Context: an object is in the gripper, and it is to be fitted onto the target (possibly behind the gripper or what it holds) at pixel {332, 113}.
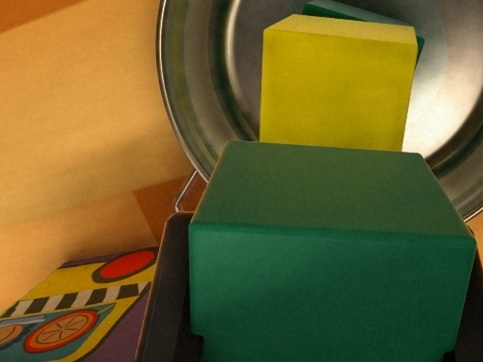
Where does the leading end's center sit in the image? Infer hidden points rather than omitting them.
(317, 233)

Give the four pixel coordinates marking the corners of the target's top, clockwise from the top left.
(262, 27), (419, 44), (396, 191), (256, 173)

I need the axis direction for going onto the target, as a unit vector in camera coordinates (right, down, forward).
[0.13, -0.42, 0.90]

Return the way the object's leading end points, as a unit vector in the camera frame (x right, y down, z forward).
[-0.03, -0.40, 0.91]

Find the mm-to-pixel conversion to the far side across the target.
5.0

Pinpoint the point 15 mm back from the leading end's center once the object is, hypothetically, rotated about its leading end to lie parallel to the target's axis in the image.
(302, 284)

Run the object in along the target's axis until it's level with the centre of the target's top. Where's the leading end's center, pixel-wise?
(335, 171)

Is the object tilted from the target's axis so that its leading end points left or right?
Left

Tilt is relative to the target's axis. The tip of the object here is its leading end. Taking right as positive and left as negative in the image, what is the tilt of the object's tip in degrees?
-8°

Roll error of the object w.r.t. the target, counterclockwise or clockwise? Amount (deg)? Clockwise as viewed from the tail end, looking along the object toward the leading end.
0°

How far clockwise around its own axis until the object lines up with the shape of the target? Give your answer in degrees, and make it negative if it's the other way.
0

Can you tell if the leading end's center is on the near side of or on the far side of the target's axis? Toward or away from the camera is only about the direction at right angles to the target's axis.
Far side

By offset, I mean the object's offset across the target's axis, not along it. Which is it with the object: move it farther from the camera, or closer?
Move it closer to the camera, 11 mm.

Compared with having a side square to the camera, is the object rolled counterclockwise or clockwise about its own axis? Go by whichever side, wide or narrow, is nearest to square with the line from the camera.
Clockwise

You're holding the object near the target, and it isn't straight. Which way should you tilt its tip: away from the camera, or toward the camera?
toward

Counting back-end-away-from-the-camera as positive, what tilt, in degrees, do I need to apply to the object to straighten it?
4 degrees
